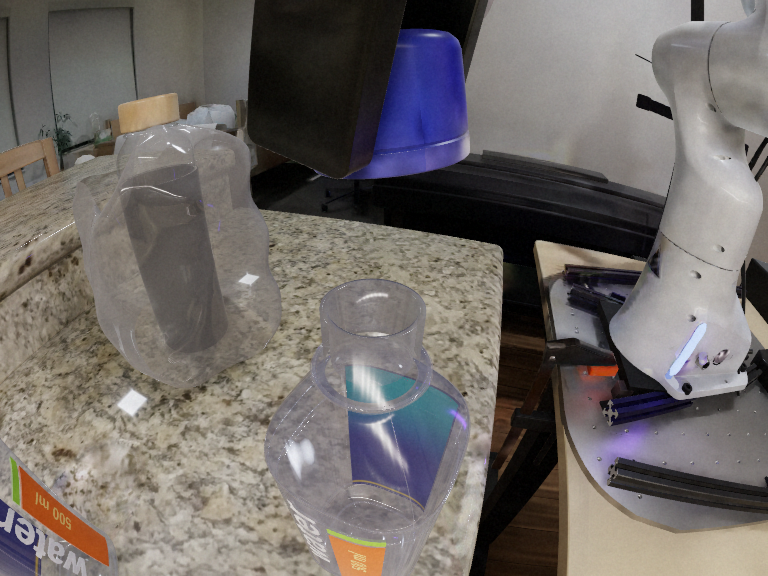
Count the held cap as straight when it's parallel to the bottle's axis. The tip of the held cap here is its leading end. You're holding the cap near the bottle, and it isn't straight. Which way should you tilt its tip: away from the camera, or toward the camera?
toward
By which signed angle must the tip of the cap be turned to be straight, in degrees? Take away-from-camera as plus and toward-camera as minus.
-2°
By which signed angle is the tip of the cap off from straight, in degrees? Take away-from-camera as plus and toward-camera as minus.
+2°
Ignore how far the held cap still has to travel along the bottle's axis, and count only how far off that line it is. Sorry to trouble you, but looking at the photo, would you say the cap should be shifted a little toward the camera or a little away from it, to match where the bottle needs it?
toward
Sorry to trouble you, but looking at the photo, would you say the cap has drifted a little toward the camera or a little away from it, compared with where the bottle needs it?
away
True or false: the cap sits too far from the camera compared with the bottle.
True
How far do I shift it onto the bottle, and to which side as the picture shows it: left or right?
2.7 mm to the left
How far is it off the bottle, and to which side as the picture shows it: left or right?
2.7 mm to the right
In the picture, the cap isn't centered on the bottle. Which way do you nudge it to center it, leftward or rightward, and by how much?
Leftward, 2.7 mm
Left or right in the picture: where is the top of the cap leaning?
Left
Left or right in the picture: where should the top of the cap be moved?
Right
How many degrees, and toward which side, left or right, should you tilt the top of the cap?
9 degrees, right
